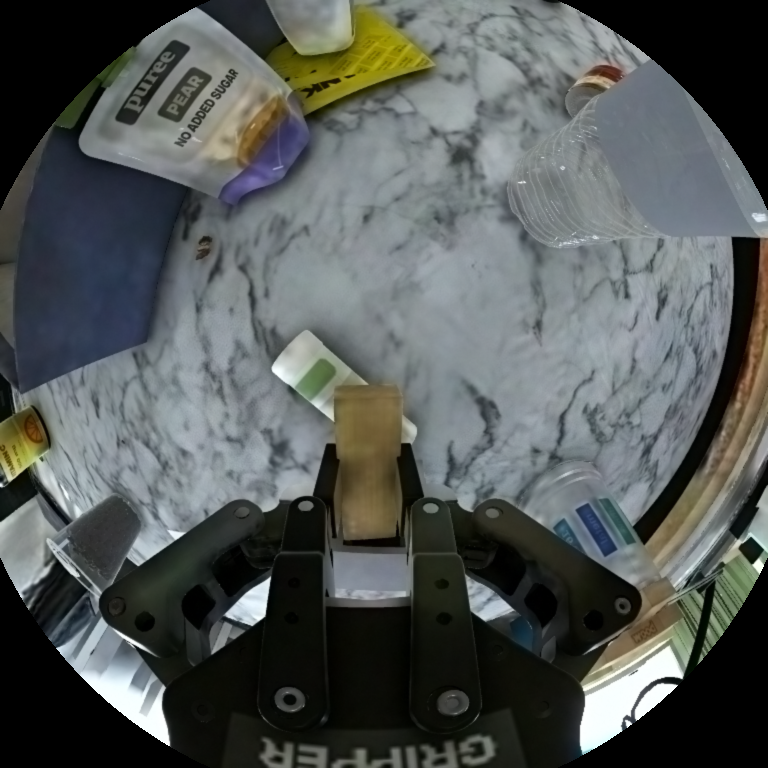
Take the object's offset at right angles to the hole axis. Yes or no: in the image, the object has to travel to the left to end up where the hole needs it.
No

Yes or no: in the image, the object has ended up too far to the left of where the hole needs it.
Yes

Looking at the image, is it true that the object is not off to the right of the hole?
Yes

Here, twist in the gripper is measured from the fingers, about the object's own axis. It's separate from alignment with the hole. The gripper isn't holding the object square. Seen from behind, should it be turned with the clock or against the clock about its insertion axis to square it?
It should be turned with the clock.

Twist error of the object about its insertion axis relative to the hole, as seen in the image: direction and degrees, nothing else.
counterclockwise 9°

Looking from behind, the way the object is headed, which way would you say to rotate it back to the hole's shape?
Clockwise.

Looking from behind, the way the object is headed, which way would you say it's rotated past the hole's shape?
Counterclockwise.
